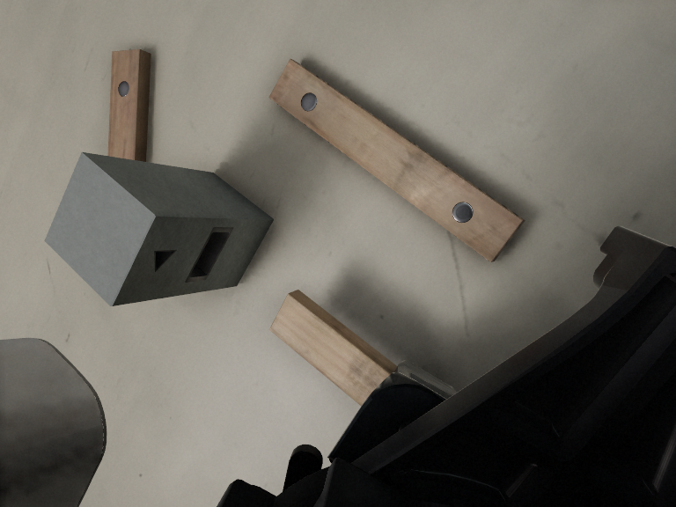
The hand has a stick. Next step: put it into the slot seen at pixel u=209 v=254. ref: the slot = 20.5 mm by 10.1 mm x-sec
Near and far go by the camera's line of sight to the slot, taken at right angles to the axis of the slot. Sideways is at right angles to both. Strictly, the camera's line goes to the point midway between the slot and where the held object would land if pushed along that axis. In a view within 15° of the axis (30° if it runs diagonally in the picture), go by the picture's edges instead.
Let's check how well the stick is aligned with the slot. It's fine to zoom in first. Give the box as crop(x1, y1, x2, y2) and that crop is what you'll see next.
crop(140, 140, 420, 420)
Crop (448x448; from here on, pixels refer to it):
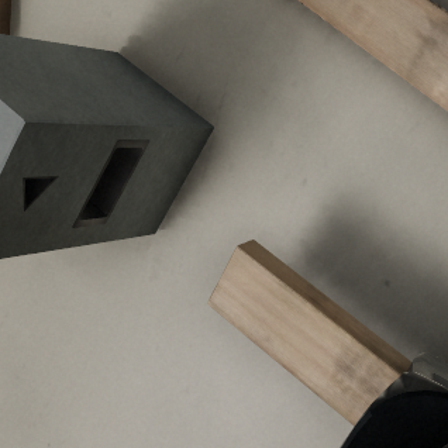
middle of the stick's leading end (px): (229, 270)
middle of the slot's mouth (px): (111, 183)
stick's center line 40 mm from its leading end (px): (363, 378)
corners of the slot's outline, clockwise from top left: (116, 147), (143, 147), (106, 217), (78, 220)
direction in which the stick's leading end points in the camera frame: [-0.77, -0.55, 0.33]
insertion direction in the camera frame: [-0.75, -0.57, 0.33]
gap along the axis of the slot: 3.31 cm
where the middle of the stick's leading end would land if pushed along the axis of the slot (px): (133, 189)
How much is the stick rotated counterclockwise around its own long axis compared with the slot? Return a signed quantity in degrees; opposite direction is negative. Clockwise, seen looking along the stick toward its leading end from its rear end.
7
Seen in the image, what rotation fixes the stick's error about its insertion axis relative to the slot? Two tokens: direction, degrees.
clockwise 7
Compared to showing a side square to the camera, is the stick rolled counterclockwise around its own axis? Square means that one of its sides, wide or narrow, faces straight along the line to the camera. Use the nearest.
yes
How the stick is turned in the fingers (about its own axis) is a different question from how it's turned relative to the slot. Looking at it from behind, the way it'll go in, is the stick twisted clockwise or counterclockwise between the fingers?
counterclockwise
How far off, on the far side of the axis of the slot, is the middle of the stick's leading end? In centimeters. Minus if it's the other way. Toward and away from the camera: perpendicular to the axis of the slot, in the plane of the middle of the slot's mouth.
0.99
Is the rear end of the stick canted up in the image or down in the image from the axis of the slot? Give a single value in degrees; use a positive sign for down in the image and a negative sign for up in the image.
-1
